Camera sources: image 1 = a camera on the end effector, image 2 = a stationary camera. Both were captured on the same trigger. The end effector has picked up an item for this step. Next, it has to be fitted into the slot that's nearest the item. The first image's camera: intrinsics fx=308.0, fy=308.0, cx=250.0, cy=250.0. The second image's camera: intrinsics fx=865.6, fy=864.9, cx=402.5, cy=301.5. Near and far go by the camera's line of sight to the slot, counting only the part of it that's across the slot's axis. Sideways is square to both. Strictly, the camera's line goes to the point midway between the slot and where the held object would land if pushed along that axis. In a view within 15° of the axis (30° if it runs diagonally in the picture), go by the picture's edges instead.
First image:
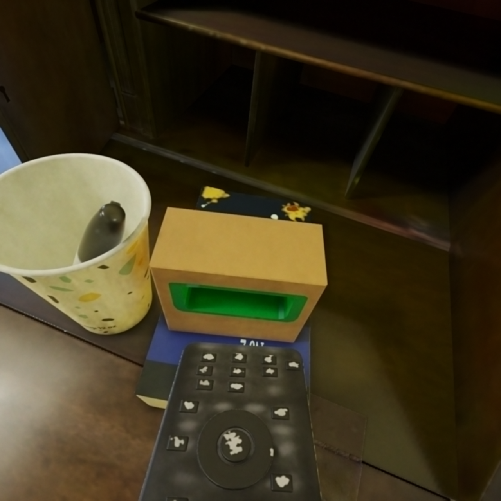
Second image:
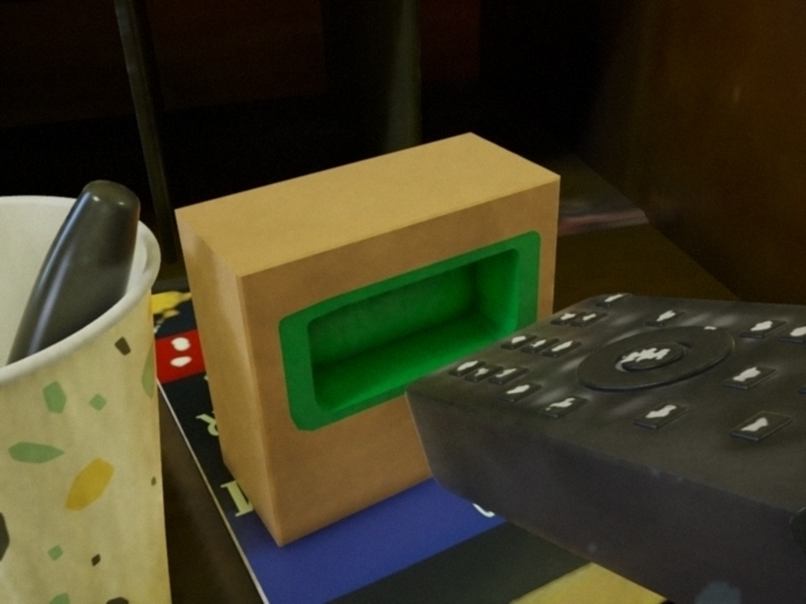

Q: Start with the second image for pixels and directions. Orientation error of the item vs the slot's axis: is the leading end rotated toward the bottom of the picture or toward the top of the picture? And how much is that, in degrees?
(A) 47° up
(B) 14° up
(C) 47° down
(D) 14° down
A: D

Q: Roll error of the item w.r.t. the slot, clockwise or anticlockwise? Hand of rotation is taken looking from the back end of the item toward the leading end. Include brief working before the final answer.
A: Across its leading end, its midline runs from [501, 336] to [529, 429]
Matched to the slot, that would run from [504, 335] to [526, 431]
So it's rolled about 4° anticlockwise
Answer: Anticlockwise

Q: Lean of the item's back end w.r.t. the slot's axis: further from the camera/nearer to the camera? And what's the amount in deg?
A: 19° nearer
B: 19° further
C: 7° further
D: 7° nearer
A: A

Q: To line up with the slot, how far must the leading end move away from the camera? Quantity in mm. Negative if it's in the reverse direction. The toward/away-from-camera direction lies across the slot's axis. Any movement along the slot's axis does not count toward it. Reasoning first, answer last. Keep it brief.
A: The second image: leading end at [515, 383], slot at [421, 330]
The first image: leading end at [242, 360], slot at [237, 304]
Let g be the gap along the axis, d the offset away from the second image's camera, and s the offset downward in the second image
s ≈ -4.3 mm
In the second image it looks 24.1 mm out along the axis: 0.7 g + 0.72 d + 0.01 s = 24.1
In the first image it looks 5.7 mm across the axis (right is positive): 0.63 d - 0.78 s = 5.7
Solving: g = 30.7 mm, d = 3.7 mm
Answer: -3.7

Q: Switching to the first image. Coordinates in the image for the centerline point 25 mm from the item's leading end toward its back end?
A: [239, 405]

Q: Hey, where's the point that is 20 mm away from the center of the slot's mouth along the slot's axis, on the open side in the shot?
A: [233, 338]

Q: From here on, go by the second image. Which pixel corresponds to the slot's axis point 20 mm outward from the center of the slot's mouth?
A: [467, 368]

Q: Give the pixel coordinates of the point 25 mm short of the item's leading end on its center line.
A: [586, 400]

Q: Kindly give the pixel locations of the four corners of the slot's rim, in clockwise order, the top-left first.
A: [305, 318], [519, 245], [516, 339], [317, 418]

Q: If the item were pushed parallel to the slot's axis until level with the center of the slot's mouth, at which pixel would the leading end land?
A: [440, 323]

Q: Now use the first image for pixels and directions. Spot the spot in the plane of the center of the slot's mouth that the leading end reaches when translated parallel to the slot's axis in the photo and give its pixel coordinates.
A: [247, 305]
